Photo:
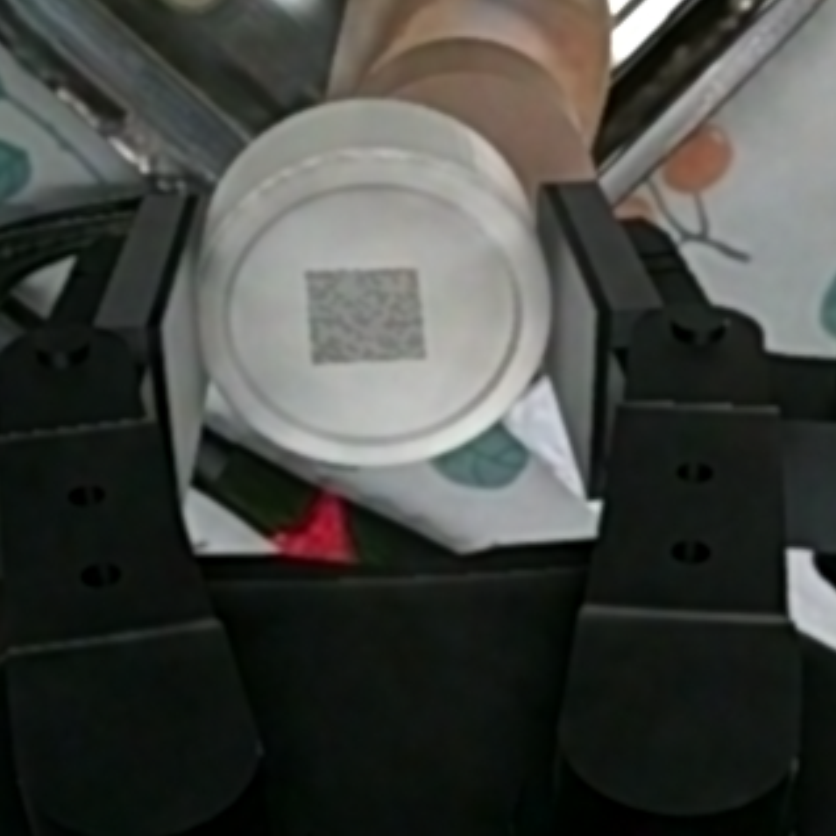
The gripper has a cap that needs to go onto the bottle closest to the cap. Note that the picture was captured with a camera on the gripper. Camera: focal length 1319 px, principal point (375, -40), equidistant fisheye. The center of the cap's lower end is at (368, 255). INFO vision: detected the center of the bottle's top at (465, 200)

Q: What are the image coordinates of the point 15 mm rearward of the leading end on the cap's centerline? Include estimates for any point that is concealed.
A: (372, 309)

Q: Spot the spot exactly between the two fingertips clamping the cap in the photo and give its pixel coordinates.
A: (374, 281)

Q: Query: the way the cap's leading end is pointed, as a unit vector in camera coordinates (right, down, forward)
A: [-0.03, -0.21, 0.98]

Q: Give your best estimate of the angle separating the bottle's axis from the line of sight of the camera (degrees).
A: 22 degrees

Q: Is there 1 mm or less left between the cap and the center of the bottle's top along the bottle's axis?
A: no

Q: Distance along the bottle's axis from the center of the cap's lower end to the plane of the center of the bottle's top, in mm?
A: 18.9 mm

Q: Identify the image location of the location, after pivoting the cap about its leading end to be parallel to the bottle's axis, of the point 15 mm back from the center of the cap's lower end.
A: (363, 309)

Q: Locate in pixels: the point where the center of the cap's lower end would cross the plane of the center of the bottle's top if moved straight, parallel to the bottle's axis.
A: (374, 198)

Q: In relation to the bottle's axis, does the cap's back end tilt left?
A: no

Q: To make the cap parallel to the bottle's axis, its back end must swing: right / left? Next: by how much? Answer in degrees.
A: left, 4 degrees

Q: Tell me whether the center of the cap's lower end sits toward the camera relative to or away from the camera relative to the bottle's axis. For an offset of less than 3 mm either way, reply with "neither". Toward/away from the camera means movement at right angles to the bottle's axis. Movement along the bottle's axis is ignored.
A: neither
